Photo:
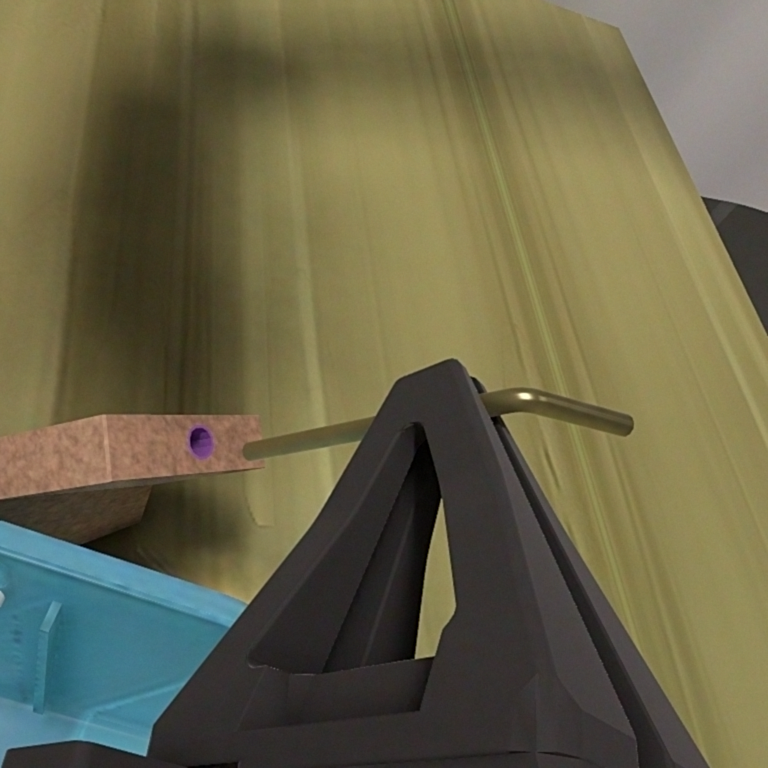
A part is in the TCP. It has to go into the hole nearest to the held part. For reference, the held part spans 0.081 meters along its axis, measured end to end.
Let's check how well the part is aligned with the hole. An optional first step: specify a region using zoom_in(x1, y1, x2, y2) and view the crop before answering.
zoom_in(160, 370, 380, 590)
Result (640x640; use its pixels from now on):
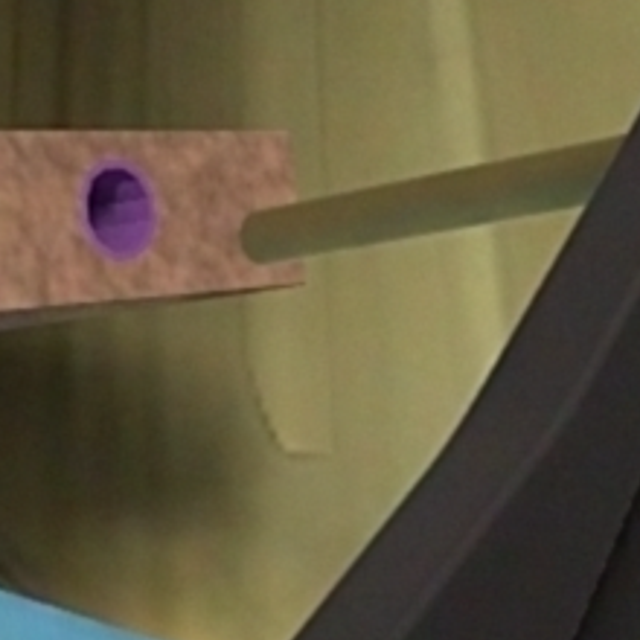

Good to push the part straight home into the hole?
Not yet. Tilt the part's tail end 7° away from the camera, pivoting on its leading end. Shift the part 4.2 mm up in the image. Then slide it straight in.

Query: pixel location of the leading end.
(260, 238)

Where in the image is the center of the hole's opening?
(118, 209)

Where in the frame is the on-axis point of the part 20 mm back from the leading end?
(445, 202)

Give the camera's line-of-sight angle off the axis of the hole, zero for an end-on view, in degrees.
47

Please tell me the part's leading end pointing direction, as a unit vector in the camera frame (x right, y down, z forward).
[-0.78, 0.18, 0.60]

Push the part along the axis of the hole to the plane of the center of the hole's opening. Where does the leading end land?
(130, 259)
